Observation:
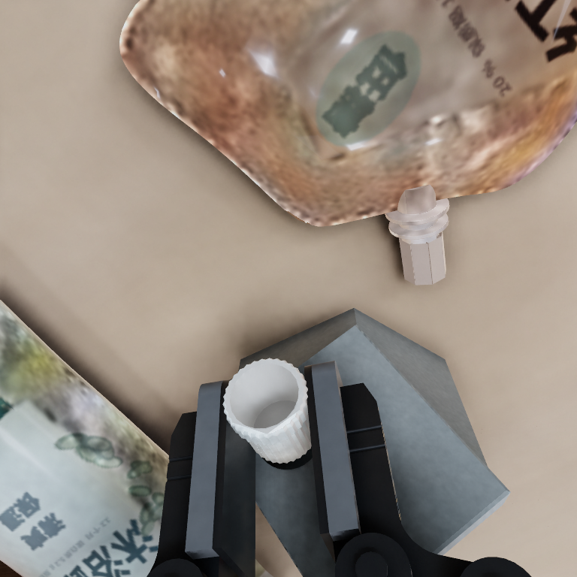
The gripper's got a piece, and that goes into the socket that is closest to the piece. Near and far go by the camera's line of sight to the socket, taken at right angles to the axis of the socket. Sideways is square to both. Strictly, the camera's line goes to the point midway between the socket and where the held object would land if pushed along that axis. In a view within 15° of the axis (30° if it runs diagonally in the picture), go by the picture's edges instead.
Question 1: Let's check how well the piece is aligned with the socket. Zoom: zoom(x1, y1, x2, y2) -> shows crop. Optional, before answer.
zoom(200, 350, 410, 560)
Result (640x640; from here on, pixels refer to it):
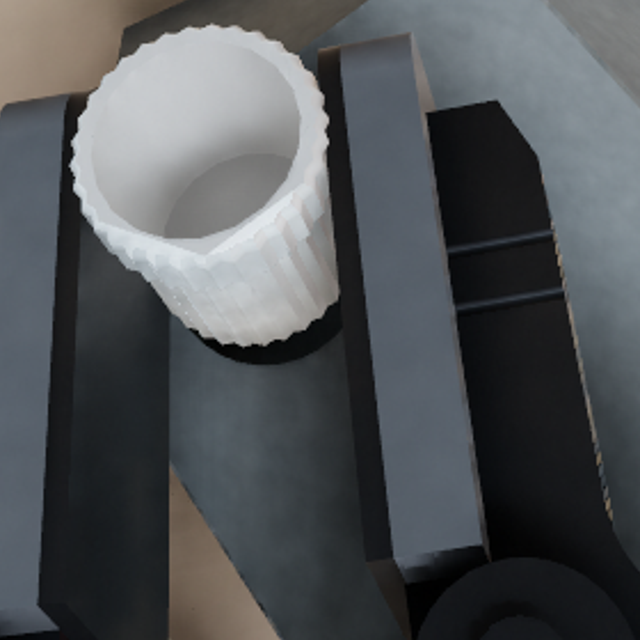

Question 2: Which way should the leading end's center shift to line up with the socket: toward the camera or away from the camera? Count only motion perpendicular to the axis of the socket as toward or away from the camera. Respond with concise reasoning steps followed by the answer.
Leading end at (257, 247), socket at (267, 259)
Gap along the axis ≈ 15.6 mm
Pushed straight in, it lands at (293, 306)
Its miss has a component of 53.3 px toward the camera
Scale that way ≈ 11.64 px/mm
Offset = 53.3 / 11.64 = 4.6 mm
Final answer: Away

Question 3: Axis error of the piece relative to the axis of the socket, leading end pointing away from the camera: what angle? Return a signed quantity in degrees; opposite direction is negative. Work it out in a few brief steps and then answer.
If it were straight, the piece would be seen about 21° from end-on
It's seen about 28° from end-on
Its tail end leans 28 - 21 = 7° away from the camera, so its leading end points toward the camera
Final answer: -7
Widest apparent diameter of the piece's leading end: 216 px
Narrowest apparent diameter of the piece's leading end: 195 px
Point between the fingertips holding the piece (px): (240, 214)
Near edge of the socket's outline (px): (320, 348)
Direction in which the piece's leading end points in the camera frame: [0.22, 0.60, 0.77]
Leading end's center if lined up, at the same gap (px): (229, 196)
